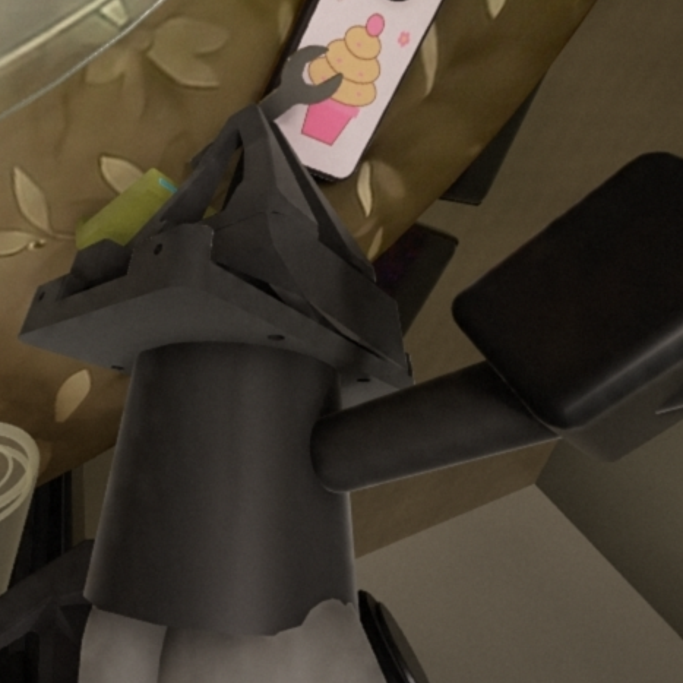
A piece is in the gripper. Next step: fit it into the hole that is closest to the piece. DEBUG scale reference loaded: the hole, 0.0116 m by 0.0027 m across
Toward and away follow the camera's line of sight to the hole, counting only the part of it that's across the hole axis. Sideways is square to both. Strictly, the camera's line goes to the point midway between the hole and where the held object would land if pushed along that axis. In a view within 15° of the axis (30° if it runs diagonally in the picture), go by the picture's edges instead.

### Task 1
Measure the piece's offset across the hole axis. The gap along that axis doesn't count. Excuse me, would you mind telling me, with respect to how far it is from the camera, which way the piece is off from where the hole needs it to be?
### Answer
Too far from the camera
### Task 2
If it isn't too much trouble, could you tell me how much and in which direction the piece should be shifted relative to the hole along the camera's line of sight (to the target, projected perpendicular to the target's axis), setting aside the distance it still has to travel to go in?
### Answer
7.7 mm toward the camera
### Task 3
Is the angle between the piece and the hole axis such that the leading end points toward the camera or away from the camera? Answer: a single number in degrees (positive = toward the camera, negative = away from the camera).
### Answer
7
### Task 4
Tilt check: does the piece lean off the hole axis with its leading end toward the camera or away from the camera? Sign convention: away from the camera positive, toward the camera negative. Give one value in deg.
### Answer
-7
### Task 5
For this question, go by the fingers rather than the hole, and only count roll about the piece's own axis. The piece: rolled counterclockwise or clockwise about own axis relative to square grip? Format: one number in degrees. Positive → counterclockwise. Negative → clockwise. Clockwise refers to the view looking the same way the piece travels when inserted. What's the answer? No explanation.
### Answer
-6
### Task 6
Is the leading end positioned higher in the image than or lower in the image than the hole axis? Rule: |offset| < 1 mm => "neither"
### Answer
neither
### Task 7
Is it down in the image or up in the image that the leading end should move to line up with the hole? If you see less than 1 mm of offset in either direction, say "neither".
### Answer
neither
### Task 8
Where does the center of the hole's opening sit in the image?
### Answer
(170, 187)
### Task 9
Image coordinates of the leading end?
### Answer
(193, 168)
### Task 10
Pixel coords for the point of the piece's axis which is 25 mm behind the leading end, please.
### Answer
(234, 136)
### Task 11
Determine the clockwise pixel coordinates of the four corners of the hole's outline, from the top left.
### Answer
(161, 179), (180, 192), (179, 196), (160, 183)
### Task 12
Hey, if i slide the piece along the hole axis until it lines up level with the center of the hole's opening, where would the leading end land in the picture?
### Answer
(177, 181)
